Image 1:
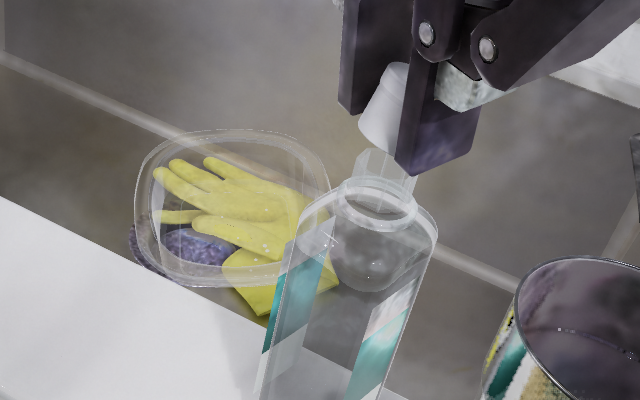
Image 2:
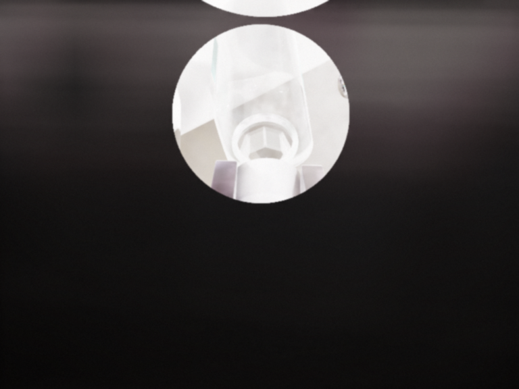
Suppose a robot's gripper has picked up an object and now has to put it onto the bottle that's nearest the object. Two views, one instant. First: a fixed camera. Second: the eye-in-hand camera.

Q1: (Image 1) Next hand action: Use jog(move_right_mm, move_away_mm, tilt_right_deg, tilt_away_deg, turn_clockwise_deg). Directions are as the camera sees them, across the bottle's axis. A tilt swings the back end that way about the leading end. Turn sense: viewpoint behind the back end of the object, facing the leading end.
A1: jog(0.1, 0.4, -12, -11, 0)
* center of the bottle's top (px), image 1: (388, 164)
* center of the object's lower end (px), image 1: (394, 141)
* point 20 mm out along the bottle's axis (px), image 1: (406, 103)
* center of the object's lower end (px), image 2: (266, 178)
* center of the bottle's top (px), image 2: (266, 165)
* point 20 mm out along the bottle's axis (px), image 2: (268, 202)
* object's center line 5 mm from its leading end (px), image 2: (266, 190)
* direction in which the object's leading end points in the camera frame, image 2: [0.01, -0.82, 0.57]
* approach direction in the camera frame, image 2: [-0.02, -0.63, 0.77]
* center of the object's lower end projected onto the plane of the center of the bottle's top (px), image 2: (265, 164)
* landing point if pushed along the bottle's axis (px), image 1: (387, 165)
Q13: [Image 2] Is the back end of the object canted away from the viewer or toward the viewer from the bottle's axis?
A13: away
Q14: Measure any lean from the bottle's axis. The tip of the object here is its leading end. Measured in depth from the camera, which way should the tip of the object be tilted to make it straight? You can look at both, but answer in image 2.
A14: Away from the camera
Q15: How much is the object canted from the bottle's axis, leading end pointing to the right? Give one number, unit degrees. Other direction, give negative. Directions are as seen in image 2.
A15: +3
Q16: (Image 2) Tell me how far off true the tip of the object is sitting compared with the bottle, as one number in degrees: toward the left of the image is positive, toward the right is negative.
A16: -3°
